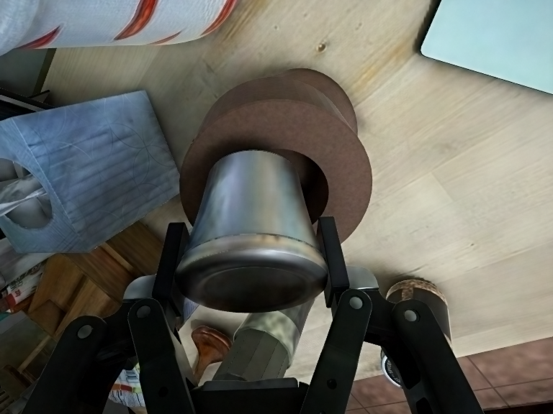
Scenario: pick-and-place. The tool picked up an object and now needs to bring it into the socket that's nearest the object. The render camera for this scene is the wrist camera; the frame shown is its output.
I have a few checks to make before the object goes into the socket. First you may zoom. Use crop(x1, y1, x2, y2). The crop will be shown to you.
crop(60, 20, 400, 360)
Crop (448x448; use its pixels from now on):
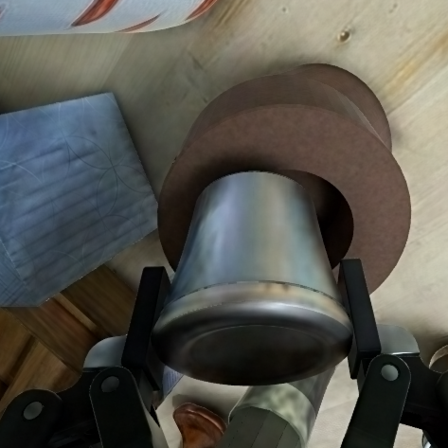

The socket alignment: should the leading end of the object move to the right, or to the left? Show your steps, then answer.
Leading end at (255, 213), socket at (285, 233)
Gap along the axis ≈ 12.2 mm
Pushed straight in, it lands at (256, 200)
Its miss has a component of 28.8 px to the left
Scale that way ≈ 2.25 px/mm
Offset = 28.8 / 2.25 = 12.8 mm
Answer: Right

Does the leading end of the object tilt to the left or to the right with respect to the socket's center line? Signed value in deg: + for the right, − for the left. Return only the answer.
0

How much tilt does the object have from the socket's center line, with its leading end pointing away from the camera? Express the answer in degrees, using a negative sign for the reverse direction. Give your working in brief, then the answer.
Leading end at (255, 213)
50 mm back along its center line: (255, 325)
If it were straight, that would be at (251, 290)
The difference has a component of 41.8 px further from the camera
At about 2.37 px/mm, that's 41.8 / 2.37 = 17.6 mm
Its tail end leans asin(17.6 / 50) = 21° that way, so its leading end points nearer to the camera
Answer: -21

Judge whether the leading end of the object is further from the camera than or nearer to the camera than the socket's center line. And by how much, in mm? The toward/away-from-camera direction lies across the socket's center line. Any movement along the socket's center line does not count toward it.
16.7 mm nearer

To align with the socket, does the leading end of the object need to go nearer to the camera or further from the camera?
Further

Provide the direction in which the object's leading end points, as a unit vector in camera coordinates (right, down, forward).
[-0.04, -0.80, 0.60]

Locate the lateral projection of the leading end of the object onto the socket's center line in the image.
(286, 247)
